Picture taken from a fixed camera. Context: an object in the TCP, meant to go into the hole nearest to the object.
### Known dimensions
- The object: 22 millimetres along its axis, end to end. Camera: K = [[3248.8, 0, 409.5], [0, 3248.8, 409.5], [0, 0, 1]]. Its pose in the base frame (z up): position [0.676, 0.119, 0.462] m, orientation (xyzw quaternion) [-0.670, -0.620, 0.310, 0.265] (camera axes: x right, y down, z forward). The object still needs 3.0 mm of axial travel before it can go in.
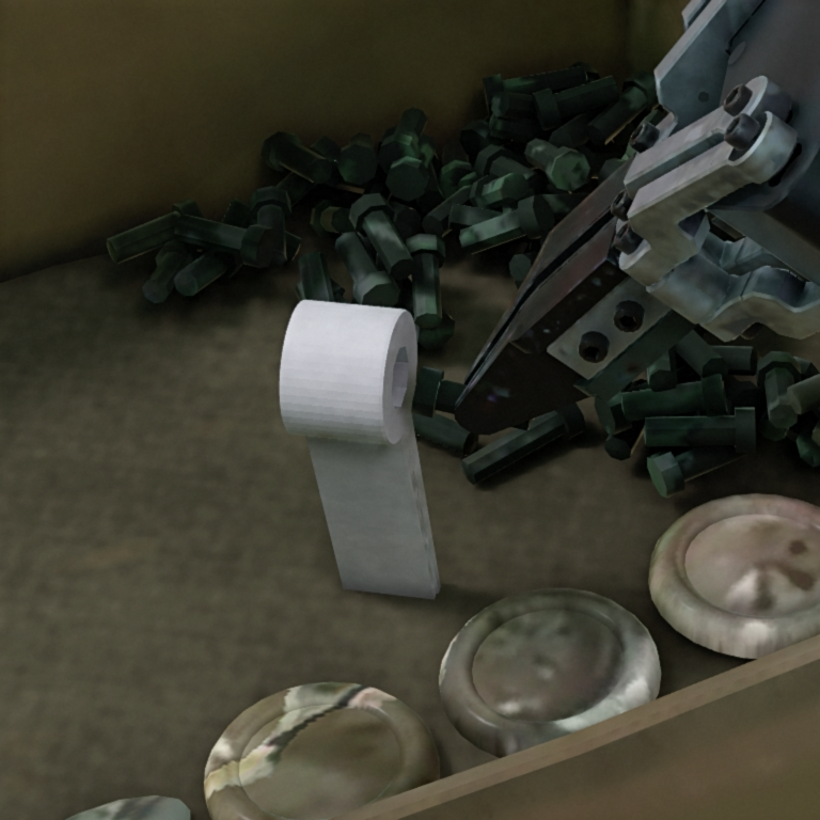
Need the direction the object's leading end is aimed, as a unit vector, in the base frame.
[-0.26, -0.95, 0.18]

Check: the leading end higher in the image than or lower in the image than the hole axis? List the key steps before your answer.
Leading end at [417, 389], hole at [400, 377]
Gap along the axis ≈ 3.0 mm
Pushed straight in, it lands at [401, 388]
Its miss has a component of 10.5 px toward the bottom of the picture
Scale that way ≈ 5.45 px/mm
Offset = 10.5 / 5.45 = 1.9 mm
=> Lower

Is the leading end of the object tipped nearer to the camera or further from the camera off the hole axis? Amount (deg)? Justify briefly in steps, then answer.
Leading end at [417, 389]
10 mm back along its center line: [470, 401]
If it were straight, that would be at [470, 395]
The difference has a component of 1.6 px further from the camera
At about 1.2 px/mm, that's 1.6 / 1.2 = 1.3 mm
Its back end leans asin(1.3 / 10) = 7° that way, so its leading end points nearer to the camera
=> Nearer, 7°

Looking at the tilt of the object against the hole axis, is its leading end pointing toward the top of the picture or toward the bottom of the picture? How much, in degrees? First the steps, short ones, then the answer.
Leading end at [417, 389]
10 mm back along its center line: [470, 401]
If it were straight, that would be at [470, 395]
The difference has a component of 6.5 px toward the bottom of the picture
At about 5.46 px/mm, that's 6.5 / 5.46 = 1.2 mm
Its back end leans asin(1.2 / 10) = 7° that way, so its leading end points toward the top of the picture
=> Up, 7°

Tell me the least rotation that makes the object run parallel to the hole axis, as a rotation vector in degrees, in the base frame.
[10, -3, -1]

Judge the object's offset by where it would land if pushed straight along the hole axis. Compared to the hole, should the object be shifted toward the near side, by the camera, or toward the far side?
Toward the near side, 1.7 mm.
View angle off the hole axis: 76°
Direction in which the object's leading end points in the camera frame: [-0.97, -0.22, 0.10]
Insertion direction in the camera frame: [-0.97, -0.10, 0.24]
